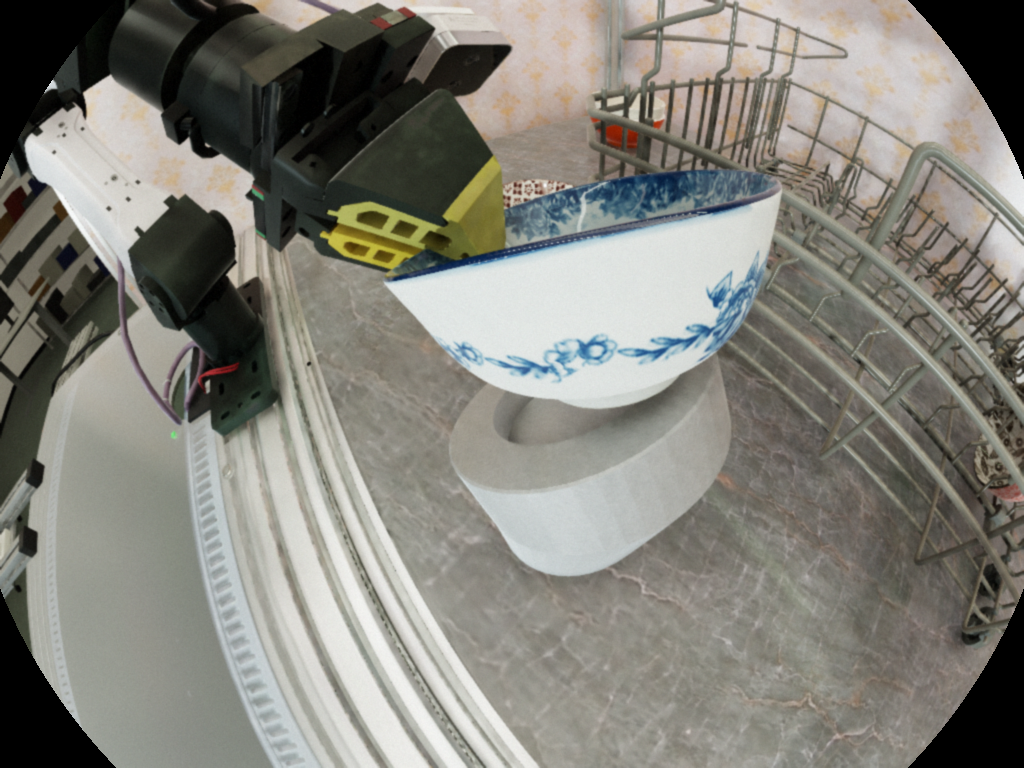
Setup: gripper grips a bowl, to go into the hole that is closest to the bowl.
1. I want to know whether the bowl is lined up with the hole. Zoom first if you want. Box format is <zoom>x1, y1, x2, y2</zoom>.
<zoom>410, 60, 890, 540</zoom>
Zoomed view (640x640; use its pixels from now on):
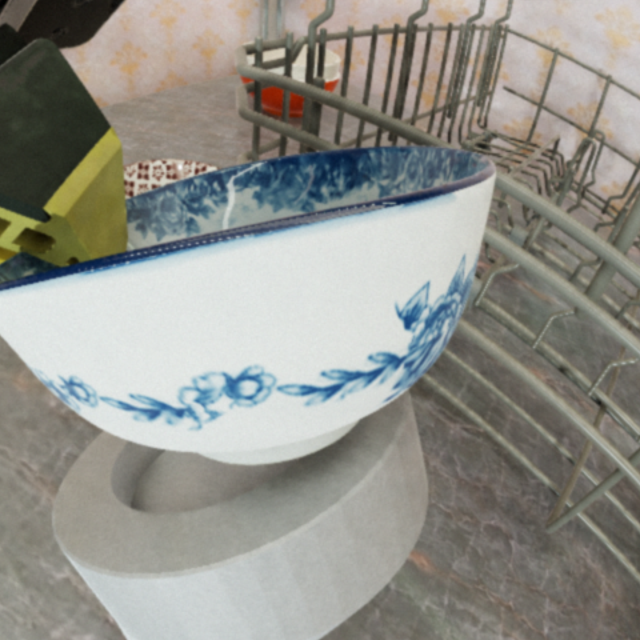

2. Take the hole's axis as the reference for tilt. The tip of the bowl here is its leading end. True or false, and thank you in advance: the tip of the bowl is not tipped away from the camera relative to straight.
False

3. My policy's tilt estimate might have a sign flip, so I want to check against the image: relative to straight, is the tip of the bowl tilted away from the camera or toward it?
The tip is tilted away from the camera.

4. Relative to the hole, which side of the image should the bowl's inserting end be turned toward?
Right

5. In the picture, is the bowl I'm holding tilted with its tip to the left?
Yes

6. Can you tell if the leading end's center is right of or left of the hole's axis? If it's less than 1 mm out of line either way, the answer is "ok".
right

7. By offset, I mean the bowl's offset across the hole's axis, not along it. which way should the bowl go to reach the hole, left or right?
left

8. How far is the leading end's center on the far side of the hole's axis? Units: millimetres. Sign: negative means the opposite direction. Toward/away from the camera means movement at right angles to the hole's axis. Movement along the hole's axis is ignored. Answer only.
-13.4

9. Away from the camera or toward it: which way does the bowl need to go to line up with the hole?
away
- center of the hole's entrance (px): [217, 430]
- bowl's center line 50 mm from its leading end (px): [225, 214]
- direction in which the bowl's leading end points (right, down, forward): [0.31, 0.82, 0.48]
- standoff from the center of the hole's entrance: 6.4 mm
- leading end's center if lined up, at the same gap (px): [208, 412]
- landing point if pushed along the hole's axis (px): [281, 427]
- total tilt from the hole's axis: 9°
